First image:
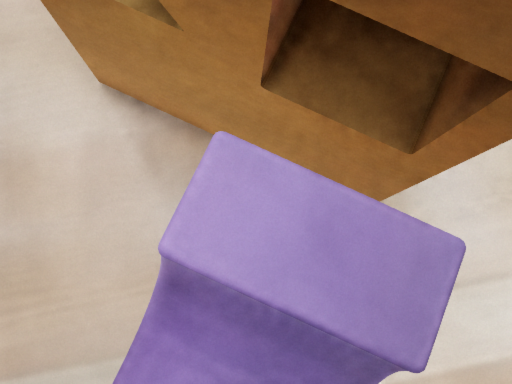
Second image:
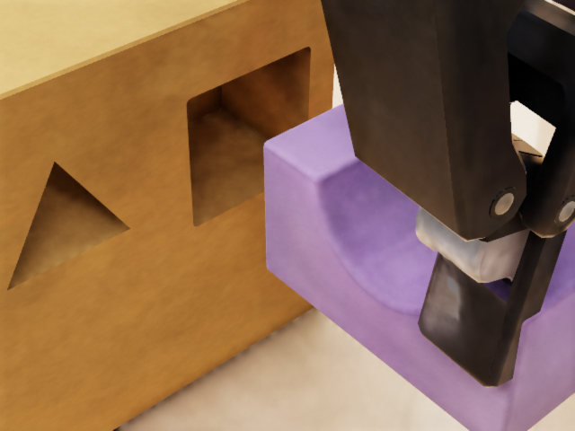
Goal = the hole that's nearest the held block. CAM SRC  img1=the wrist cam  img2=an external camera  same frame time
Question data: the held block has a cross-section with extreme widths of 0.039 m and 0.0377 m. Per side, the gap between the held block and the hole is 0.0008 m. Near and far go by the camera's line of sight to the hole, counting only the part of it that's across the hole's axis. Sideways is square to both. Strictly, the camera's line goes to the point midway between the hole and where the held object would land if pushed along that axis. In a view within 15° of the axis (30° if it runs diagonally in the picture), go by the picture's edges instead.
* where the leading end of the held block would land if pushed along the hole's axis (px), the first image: (369, 84)
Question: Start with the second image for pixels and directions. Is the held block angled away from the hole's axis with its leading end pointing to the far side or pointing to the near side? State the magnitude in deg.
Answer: far side, 1 deg
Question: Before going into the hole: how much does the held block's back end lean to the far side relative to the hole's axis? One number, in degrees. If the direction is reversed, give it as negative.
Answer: -1
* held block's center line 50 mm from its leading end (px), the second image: (477, 282)
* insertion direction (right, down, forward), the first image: [0.42, -0.89, 0.18]
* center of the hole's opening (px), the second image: (251, 137)
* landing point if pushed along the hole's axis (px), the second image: (256, 128)
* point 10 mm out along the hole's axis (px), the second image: (276, 156)
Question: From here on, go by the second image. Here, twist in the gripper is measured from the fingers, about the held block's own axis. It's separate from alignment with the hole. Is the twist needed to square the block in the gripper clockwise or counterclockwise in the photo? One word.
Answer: clockwise
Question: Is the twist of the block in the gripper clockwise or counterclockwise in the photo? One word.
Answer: counterclockwise
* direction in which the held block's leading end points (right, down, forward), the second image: [-0.65, -0.48, 0.59]
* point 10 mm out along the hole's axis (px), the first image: (338, 130)
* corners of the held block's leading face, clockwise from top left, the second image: (260, 140), (381, 81), (373, 207), (264, 269)
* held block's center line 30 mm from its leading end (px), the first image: (245, 371)
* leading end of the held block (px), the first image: (315, 207)
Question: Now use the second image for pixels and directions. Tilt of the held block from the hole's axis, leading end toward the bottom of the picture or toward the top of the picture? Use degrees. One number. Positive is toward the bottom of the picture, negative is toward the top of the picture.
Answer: +2
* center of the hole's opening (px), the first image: (358, 86)
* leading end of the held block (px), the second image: (322, 176)
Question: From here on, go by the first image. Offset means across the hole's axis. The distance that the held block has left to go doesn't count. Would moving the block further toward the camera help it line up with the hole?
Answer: No
